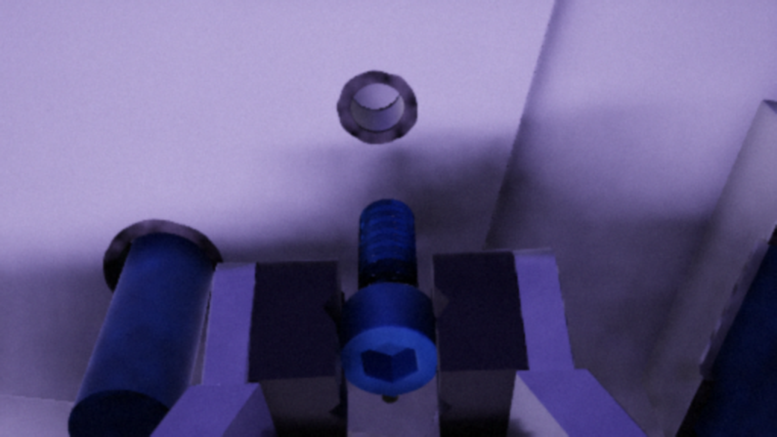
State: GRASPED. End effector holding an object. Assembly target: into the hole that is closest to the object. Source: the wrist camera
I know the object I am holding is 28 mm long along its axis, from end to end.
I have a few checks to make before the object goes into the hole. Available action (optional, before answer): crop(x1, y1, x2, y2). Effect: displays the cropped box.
crop(160, 0, 570, 410)
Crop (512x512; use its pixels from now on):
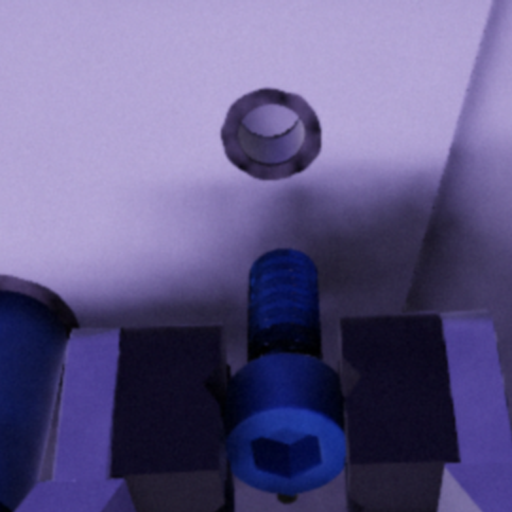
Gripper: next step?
Swing the object's tail end 2° right and 7° towards the camera, pivoting on its leading end. Move the object 6.7 mm towards the camera. Then push it straight in.
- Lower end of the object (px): (283, 272)
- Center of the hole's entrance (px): (271, 135)
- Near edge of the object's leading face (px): (280, 245)
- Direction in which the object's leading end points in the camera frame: [-0.02, -0.62, 0.78]
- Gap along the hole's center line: 23.7 mm
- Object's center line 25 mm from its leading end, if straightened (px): (294, 405)
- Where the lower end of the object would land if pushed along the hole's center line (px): (274, 181)
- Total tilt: 8°
